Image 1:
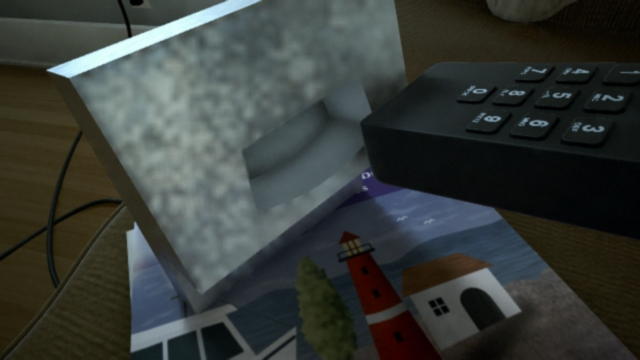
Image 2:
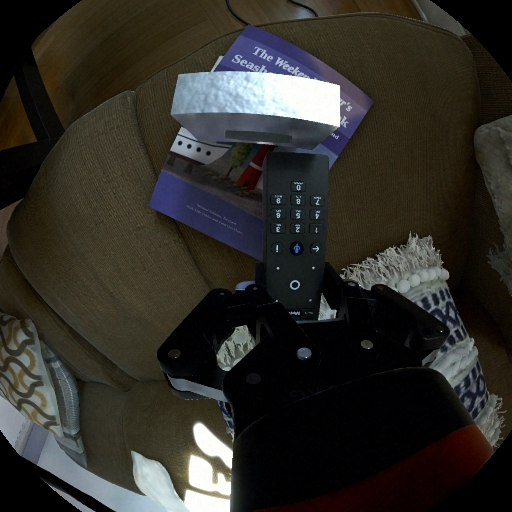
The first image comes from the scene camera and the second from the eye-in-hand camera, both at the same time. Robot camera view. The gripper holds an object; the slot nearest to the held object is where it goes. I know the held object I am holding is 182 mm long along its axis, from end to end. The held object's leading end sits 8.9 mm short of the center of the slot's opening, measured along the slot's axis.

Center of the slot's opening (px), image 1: (316, 145)
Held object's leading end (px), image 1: (404, 122)
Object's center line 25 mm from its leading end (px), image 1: (482, 130)
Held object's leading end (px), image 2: (295, 154)
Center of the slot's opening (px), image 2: (258, 136)
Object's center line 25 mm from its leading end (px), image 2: (295, 188)
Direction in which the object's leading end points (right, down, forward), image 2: [0.00, -0.97, -0.24]
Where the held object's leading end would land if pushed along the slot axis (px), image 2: (296, 143)
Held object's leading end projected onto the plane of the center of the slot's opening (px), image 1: (382, 118)
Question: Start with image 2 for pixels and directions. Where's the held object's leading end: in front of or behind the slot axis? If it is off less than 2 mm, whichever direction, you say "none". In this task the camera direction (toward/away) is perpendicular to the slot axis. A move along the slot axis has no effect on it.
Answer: Behind
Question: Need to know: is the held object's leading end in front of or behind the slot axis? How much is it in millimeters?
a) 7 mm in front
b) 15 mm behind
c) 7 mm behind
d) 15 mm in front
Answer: c
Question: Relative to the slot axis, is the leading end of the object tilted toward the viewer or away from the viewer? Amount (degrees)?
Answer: 0°
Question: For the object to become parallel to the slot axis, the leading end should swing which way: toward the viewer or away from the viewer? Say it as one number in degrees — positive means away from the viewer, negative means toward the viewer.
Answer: 0
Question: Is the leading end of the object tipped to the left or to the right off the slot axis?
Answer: Left
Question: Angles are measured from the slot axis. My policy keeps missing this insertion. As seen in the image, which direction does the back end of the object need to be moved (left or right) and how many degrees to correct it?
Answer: Left, 5 degrees
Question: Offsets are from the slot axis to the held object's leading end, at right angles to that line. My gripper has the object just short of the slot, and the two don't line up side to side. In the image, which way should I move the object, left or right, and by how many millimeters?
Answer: Left, 27 mm
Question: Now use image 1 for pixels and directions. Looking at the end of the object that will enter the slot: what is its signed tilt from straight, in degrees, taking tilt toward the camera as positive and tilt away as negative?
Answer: 4°
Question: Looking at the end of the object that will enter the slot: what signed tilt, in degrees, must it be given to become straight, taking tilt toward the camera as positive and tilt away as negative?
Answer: -4°
